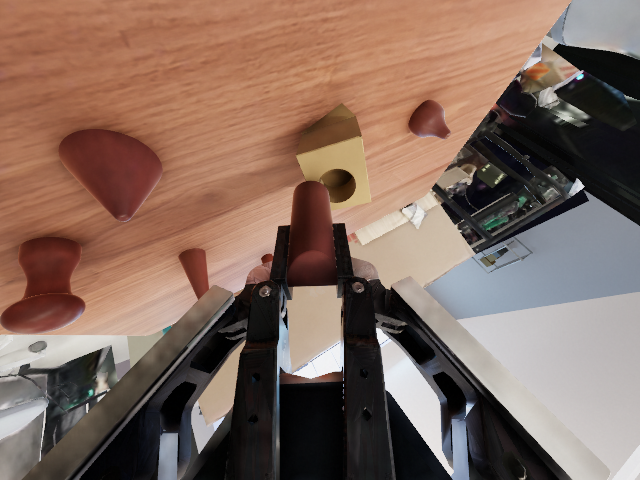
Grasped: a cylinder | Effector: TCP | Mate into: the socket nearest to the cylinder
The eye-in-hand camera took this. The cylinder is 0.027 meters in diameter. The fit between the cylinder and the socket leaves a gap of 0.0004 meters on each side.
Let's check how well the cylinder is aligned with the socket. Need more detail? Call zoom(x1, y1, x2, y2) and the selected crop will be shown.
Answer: zoom(220, 150, 430, 360)
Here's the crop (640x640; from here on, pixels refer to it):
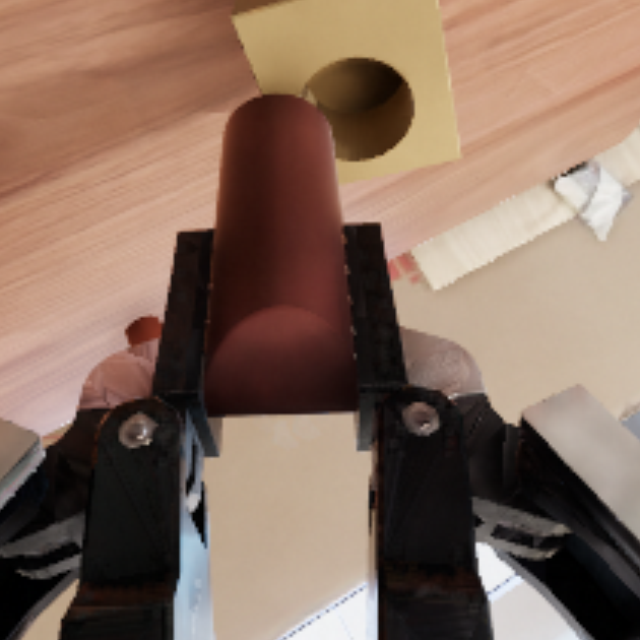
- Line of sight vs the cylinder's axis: 34°
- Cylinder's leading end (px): (278, 142)
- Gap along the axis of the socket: 2.1 mm
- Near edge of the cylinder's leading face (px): (278, 92)

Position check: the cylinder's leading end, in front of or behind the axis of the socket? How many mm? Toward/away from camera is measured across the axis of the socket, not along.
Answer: 7.9 mm behind
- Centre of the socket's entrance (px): (355, 113)
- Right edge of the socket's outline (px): (413, 116)

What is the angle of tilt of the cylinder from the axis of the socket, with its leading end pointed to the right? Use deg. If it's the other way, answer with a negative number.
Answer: -5

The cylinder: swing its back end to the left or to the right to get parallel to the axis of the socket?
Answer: Left
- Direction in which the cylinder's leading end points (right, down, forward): [-0.04, -0.73, 0.68]
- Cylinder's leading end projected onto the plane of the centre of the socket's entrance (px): (278, 137)
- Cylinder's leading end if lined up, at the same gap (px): (355, 117)
